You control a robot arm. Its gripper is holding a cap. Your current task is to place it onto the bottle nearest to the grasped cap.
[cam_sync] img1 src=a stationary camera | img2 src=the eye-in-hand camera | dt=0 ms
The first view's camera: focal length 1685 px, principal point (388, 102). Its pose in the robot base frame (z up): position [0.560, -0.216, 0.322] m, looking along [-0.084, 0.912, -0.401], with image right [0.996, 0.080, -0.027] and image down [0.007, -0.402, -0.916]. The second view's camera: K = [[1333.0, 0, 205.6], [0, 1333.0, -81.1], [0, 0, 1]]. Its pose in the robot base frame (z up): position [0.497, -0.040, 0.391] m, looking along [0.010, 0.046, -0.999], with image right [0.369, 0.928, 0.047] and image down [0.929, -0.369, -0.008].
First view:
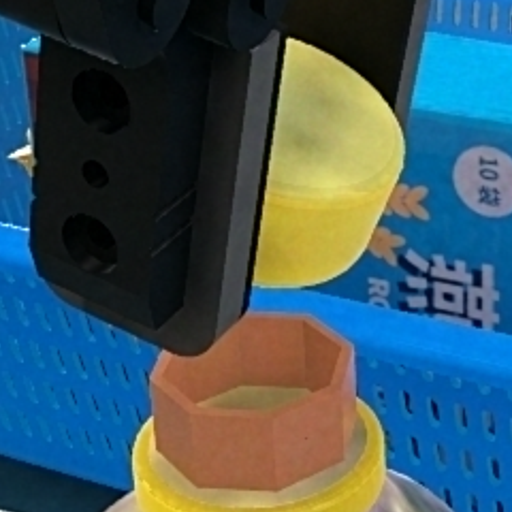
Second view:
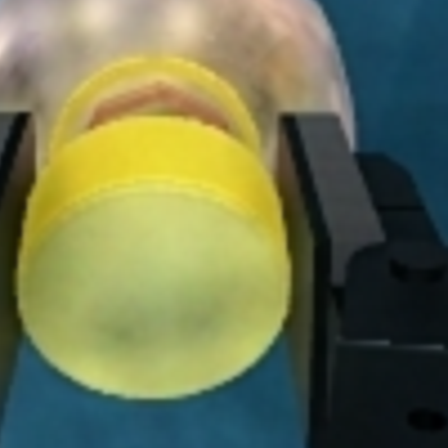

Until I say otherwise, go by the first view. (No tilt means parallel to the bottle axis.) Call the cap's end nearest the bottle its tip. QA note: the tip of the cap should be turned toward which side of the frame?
Right

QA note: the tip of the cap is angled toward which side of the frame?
Left

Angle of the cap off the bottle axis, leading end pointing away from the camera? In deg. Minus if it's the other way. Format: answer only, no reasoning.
+14

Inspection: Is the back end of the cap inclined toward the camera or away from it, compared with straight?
The back end is inclined 14° toward the camera.

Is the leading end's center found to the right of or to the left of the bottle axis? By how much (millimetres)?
0 mm

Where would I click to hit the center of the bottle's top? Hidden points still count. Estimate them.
(252, 361)

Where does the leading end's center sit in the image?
(241, 200)

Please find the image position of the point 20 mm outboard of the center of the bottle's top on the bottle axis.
(242, 208)

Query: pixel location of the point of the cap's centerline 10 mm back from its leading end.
(269, 132)

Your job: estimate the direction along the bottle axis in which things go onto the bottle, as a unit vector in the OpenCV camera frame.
[0.03, 0.92, 0.40]

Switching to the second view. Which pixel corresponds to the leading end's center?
(153, 219)

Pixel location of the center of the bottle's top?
(155, 181)

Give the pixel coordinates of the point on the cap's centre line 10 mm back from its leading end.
(154, 276)

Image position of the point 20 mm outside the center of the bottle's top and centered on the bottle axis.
(157, 214)

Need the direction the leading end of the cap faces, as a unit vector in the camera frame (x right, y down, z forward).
[-0.04, -0.41, 0.91]

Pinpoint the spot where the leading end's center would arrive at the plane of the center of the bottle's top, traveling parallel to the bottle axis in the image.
(152, 184)

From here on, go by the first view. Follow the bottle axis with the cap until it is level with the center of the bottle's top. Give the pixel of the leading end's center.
(253, 364)
